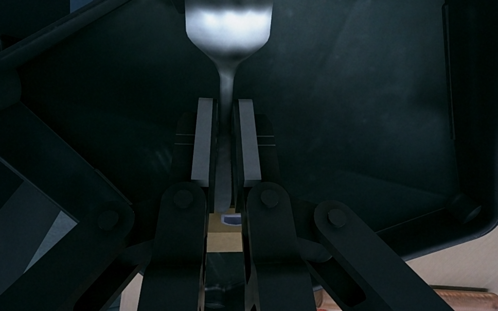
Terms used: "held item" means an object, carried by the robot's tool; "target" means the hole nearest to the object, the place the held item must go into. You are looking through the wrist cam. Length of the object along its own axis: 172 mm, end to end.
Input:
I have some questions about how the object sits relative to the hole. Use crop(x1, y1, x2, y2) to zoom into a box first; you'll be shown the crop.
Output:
crop(160, 170, 260, 270)
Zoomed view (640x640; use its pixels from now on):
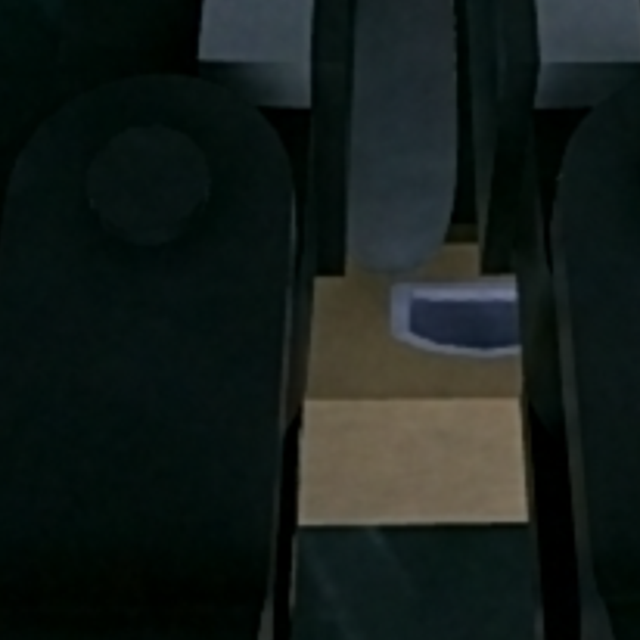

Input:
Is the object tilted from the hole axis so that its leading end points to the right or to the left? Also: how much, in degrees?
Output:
Right, 1°

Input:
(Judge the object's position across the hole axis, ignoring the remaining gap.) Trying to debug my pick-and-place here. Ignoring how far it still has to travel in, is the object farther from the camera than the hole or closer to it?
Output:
Farther

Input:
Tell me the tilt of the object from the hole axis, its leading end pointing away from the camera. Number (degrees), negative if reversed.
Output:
0

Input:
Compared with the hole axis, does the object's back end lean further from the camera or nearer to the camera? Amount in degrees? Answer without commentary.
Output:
0°

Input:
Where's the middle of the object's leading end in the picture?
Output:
[392, 266]

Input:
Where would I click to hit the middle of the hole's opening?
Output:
[483, 319]

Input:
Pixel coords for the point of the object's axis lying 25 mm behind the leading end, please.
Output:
[397, 150]

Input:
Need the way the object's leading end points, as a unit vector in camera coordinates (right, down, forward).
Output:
[-0.10, 0.57, 0.82]

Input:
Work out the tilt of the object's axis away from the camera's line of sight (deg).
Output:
24°

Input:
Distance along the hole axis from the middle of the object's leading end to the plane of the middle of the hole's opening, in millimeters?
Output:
3.6 mm

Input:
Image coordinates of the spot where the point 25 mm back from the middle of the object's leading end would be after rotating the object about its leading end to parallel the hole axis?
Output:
[402, 152]

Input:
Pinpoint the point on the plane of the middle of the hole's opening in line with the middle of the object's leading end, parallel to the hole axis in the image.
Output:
[390, 280]
